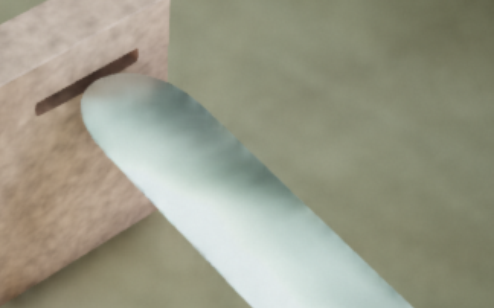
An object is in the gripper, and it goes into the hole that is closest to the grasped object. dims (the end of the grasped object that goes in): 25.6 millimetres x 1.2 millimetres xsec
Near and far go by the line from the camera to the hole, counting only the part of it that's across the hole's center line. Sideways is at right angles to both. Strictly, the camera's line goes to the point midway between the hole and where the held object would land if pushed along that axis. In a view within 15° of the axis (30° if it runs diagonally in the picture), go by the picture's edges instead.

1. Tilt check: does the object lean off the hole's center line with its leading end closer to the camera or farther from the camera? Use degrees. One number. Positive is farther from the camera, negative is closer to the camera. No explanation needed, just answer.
1
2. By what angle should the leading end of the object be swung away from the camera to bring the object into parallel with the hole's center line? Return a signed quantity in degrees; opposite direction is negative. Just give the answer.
-1
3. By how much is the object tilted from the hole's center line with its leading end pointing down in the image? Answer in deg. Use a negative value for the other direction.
-1
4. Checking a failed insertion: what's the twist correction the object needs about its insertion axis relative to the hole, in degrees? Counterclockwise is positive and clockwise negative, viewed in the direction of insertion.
10°
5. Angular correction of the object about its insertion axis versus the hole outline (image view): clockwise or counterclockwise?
counterclockwise
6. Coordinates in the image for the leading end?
(103, 77)
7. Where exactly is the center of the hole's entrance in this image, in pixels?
(87, 82)
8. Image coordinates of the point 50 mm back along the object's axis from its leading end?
(243, 218)
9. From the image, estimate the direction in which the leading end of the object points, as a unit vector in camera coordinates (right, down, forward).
[-0.60, -0.61, 0.51]
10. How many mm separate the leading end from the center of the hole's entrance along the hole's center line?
2.9 mm
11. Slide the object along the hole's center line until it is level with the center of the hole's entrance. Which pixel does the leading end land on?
(95, 70)
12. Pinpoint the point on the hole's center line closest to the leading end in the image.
(95, 90)
